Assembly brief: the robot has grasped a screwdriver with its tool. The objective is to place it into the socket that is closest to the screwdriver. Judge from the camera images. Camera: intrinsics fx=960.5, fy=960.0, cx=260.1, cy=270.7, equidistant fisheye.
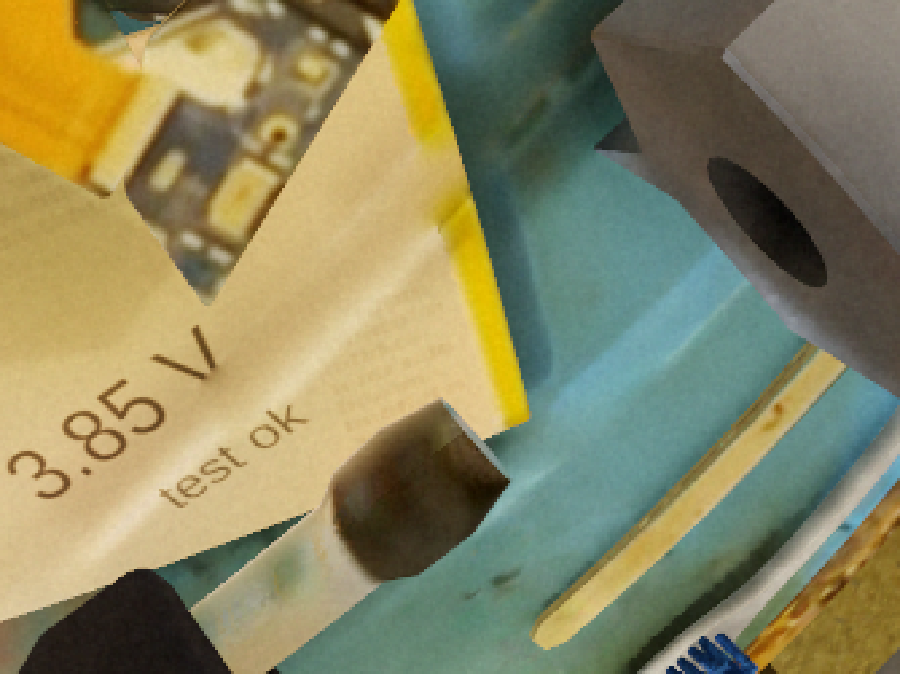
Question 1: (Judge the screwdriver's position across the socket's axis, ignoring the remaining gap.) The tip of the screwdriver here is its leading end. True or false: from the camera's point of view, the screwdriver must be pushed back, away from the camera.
True
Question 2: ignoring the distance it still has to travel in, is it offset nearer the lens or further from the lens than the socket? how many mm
nearer the lens, 6.3 mm
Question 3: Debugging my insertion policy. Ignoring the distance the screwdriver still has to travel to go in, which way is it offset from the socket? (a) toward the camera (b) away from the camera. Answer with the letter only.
a
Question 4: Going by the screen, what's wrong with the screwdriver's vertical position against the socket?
It's high
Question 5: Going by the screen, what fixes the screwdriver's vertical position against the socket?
Bring it lower
